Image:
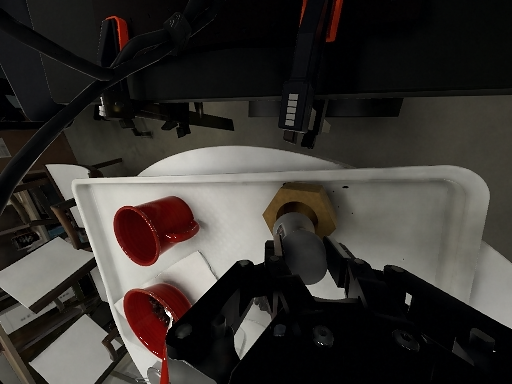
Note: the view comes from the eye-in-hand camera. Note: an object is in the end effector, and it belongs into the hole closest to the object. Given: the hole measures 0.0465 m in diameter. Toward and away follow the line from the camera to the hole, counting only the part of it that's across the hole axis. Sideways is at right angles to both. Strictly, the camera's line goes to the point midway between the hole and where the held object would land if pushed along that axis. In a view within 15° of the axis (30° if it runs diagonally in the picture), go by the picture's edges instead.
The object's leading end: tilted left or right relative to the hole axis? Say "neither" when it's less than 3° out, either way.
Left
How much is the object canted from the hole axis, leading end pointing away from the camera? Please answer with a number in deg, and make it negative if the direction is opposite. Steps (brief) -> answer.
Leading end at (293, 231)
50 mm back along its center line: (302, 255)
If it were straight, that would be at (279, 257)
The difference has a component of 11.8 px toward the camera
At about 0.99 px/mm, that's 11.8 / 0.99 = 11.9 mm
Its rear end leans asin(11.9 / 50) = 14° that way, so its leading end points away from the camera
=> 14
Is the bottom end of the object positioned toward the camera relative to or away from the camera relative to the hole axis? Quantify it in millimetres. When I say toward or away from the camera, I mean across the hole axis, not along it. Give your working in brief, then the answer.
Leading end at (293, 231), hole at (296, 221)
Gap along the axis ≈ 9.6 mm
Pushed straight in, it lands at (295, 228)
Its miss has a component of 6.2 px away from the camera
Scale that way ≈ 0.8 px/mm
Offset = 6.2 / 0.8 = 7.8 mm
=> Away, 7.8 mm
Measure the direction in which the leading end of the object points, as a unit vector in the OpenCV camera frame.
[0.04, -0.17, 0.98]
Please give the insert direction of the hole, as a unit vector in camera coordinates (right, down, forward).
[0.41, -0.26, 0.88]
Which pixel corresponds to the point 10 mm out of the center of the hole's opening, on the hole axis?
(294, 225)
